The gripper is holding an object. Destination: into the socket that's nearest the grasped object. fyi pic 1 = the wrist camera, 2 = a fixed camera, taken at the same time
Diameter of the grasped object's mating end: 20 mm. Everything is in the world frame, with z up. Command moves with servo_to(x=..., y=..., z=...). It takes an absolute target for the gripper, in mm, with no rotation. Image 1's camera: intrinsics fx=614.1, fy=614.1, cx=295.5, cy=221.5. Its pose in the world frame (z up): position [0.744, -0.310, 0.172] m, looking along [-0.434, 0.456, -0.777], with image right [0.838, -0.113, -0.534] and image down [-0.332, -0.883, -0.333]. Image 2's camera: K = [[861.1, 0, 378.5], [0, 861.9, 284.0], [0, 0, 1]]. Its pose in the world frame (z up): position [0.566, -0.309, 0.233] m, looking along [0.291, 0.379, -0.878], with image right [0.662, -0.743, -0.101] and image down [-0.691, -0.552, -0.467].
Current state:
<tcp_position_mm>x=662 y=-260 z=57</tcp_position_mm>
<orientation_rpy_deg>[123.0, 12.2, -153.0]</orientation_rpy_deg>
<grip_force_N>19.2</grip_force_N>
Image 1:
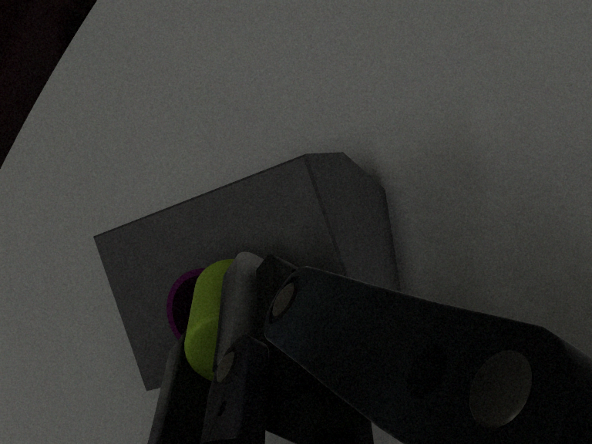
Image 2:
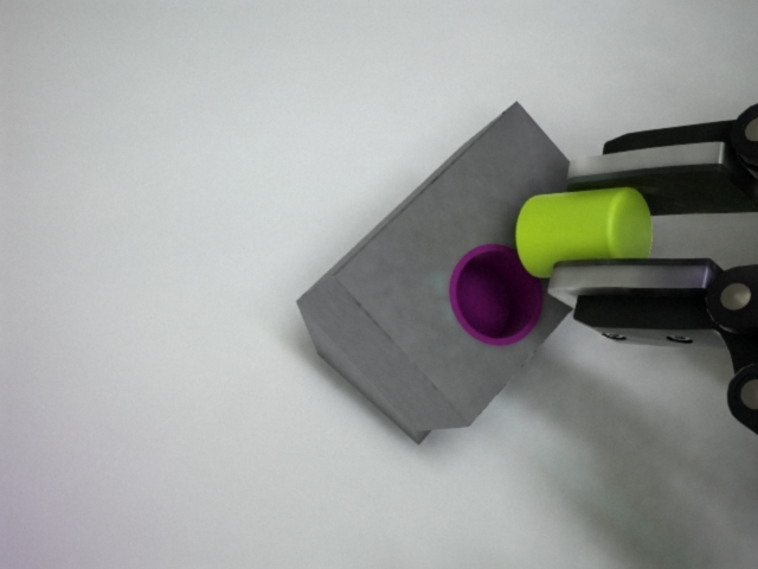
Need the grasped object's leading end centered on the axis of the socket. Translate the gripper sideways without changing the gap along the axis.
servo_to(x=647, y=-263, z=56)
